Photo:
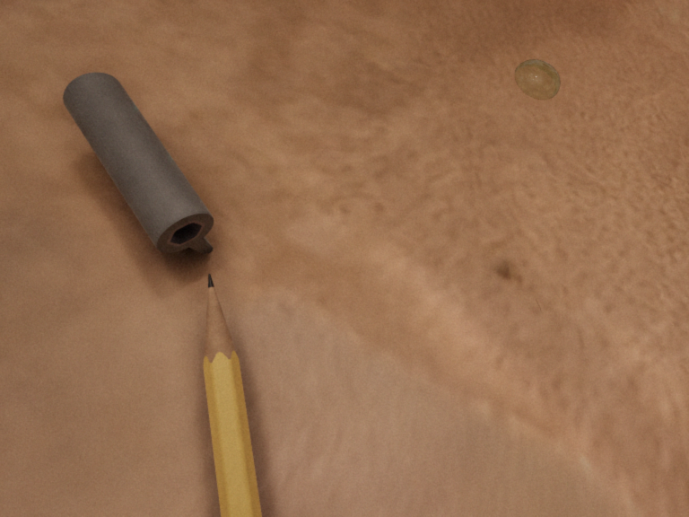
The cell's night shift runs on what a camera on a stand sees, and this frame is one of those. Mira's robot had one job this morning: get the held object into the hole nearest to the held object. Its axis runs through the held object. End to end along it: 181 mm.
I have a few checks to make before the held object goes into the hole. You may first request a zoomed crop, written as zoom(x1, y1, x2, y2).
zoom(120, 170, 360, 410)
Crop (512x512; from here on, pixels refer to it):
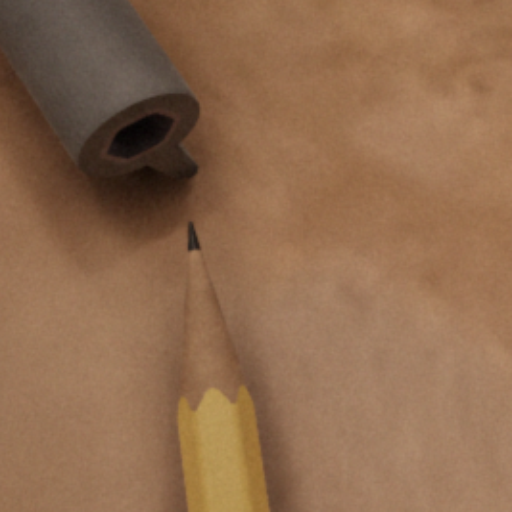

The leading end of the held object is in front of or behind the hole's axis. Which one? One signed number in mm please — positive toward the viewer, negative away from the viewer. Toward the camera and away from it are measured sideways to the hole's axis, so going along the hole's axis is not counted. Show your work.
Leading end at x=190, y=221, hole at x=141, y=136
Gap along the axis ≈ 13.9 mm
Pushed straight in, it lands at x=125, y=124
Its miss has a component of 18.2 px toward the viewer
Scale that way ≈ 4.12 px/mm
Offset = 18.2 / 4.12 = 4.4 mm
Answer: 4.4
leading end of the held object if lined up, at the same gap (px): x=203, y=229
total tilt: 24°
